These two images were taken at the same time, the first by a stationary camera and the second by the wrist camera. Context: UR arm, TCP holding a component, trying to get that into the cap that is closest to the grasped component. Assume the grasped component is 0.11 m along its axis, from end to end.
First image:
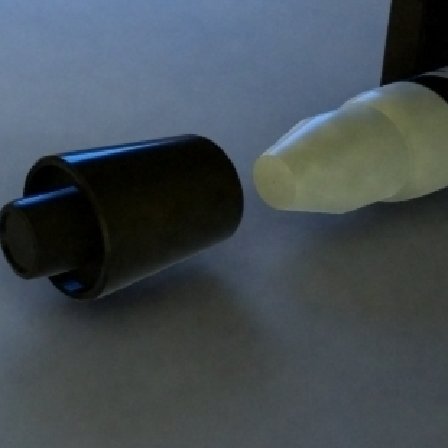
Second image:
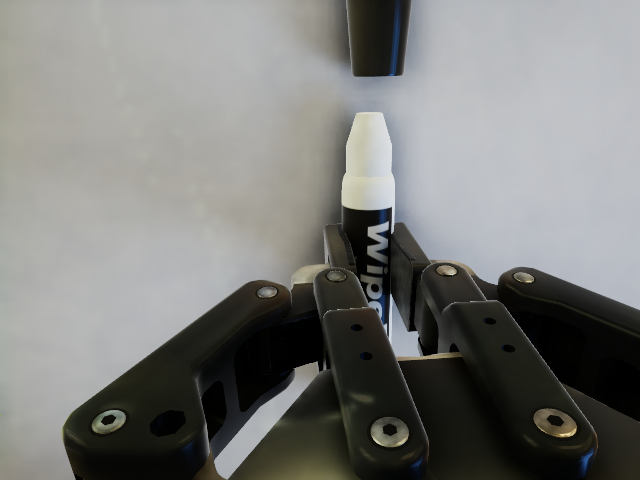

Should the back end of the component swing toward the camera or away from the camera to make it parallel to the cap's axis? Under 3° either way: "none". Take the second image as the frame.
none
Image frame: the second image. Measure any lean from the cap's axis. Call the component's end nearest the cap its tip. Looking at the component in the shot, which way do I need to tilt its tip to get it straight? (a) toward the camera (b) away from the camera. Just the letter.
a
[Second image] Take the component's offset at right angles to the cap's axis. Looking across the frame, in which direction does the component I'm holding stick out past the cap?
To the left.
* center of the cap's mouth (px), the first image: (202,188)
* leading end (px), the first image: (273,181)
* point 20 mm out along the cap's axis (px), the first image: (307,158)
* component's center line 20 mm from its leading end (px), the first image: (373,149)
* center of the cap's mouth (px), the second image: (377,74)
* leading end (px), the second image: (369,113)
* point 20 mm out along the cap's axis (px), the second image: (376,142)
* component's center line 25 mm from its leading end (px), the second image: (368,192)
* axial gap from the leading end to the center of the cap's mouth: 1.12 cm
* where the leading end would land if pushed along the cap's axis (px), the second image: (369,74)
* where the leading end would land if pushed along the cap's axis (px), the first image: (213,199)
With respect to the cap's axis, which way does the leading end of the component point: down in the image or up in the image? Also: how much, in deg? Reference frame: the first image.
down, 1°
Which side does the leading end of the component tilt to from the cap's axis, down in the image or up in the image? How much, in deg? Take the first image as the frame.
down, 1°
